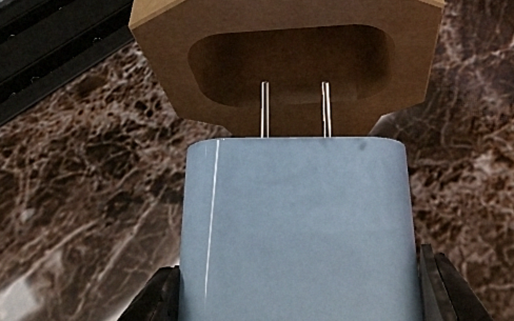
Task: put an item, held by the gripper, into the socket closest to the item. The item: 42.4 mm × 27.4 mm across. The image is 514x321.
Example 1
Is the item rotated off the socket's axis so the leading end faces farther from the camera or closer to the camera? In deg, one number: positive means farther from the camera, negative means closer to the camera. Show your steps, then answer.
If it were straight, the item would be seen about 57° from end-on
It's seen about 68° from end-on
Its rear end leans 68 - 57 = 11° farther from the camera, so its leading end points closer to the camera
So: -11

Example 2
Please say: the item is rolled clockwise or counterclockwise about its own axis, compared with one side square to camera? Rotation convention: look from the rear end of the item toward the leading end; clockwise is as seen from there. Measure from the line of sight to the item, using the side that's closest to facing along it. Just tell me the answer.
Clockwise

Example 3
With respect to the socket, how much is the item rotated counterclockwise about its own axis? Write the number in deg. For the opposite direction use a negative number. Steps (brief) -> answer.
Across its leading end, its midline runs from (262, 83) to (327, 83)
Matched to the socket, that would run from (262, 85) to (327, 82)
So it's rolled about 8° clockwise
So: -8

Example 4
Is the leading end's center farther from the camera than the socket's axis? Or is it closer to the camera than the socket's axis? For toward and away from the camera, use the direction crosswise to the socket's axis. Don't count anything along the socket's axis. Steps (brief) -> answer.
Leading end at (295, 83), socket at (293, 70)
Gap along the axis ≈ 2.5 mm
Pushed straight in, it lands at (294, 74)
Its miss has a component of 4.2 px farther from the camera
Scale that way ≈ 2.6 px/mm
Offset = 4.2 / 2.6 = 1.6 mm
So: Farther

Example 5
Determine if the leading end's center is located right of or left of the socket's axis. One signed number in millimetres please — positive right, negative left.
0.3

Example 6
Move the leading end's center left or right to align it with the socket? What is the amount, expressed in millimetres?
Left, 0.3 mm

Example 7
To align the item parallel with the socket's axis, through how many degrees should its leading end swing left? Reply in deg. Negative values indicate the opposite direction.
0

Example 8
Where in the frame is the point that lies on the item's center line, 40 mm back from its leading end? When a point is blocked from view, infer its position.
(298, 282)

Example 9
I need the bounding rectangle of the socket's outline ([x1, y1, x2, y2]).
[187, 24, 394, 107]

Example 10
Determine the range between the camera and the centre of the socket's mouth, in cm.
11.5 cm

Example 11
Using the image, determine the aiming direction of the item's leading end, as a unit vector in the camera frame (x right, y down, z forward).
[-0.03, -0.91, 0.41]

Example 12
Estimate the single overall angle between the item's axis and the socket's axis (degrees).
11 degrees
